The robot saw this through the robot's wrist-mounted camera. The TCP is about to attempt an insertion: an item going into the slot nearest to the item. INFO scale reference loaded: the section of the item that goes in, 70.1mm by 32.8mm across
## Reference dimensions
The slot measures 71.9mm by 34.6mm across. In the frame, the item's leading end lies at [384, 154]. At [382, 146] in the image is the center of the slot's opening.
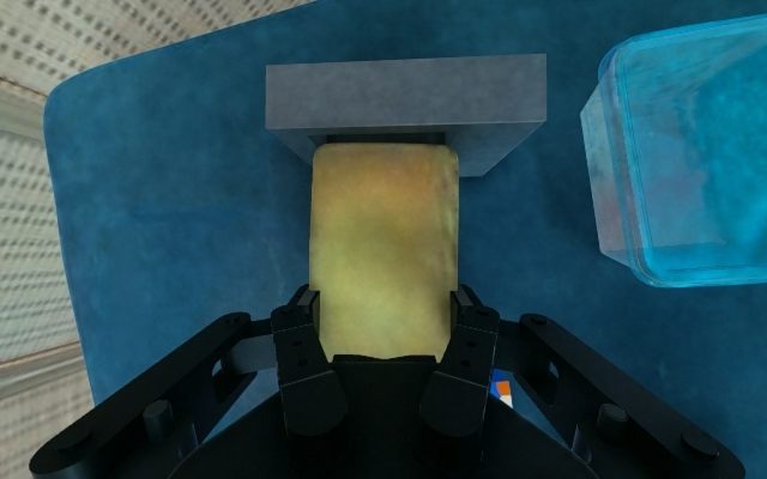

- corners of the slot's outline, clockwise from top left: [305, 135], [457, 131], [445, 155], [325, 157]
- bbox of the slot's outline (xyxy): [305, 131, 457, 157]
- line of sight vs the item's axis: 69°
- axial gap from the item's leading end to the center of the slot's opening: 4.4 mm
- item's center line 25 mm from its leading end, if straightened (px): [384, 201]
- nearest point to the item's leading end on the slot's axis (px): [382, 154]
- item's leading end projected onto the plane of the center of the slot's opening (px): [384, 145]
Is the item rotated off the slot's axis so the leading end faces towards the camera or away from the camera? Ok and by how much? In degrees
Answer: 3° away
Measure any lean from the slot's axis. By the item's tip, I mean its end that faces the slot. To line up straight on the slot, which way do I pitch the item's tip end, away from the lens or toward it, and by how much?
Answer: Toward the lens, 3°
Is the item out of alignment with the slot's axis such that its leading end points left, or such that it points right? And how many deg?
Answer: 0°
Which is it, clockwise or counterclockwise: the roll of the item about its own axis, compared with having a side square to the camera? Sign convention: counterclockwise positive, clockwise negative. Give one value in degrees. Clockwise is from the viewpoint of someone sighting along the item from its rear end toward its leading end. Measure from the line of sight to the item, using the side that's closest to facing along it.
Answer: 0
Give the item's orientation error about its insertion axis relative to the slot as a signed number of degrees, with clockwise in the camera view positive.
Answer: 4°
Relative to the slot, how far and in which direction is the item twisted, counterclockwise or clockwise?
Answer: It's twisted 4° clockwise.
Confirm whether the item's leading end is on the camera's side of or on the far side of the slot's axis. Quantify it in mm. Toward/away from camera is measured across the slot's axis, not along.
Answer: 0.4 mm to the camera's side
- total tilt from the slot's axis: 3°
